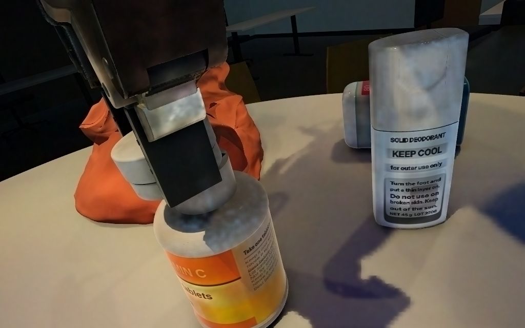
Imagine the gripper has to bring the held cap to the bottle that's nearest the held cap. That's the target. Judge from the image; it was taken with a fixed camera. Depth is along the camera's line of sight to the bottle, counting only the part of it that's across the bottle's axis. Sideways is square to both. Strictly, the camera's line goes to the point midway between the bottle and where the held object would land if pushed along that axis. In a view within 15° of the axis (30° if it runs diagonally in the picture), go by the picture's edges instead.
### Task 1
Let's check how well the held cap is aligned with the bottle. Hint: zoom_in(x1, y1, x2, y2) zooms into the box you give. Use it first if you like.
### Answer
zoom_in(90, 100, 280, 290)
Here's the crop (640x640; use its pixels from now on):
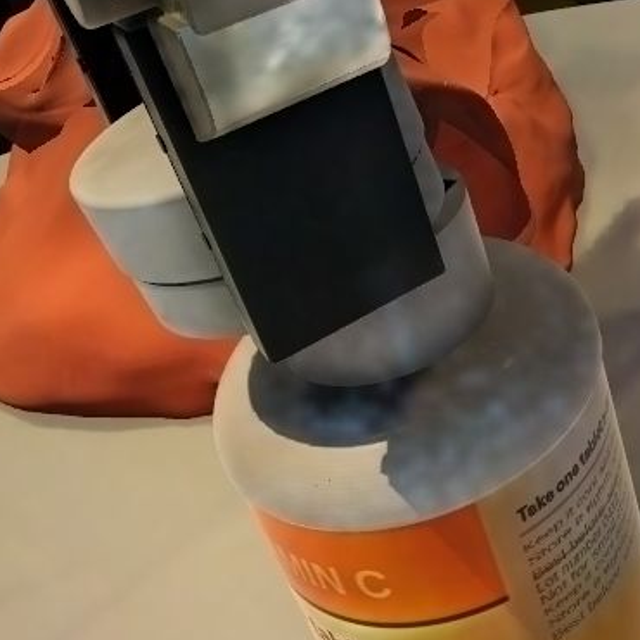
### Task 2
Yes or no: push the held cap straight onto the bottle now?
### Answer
No. Tilt the held cap's top 5 degrees right, pivoting on its bottom. Shift the held cap 7.2 mm right and 7.3 mm away from the camera. Then guide it straight on.
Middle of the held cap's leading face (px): [300, 238]
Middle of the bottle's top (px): [353, 215]
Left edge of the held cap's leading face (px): [154, 304]
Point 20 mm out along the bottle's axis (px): [303, 80]
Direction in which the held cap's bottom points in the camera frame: [0.29, 0.82, 0.50]
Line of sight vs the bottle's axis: 63 degrees
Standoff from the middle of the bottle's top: 3.2 mm
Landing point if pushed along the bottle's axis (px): [308, 258]
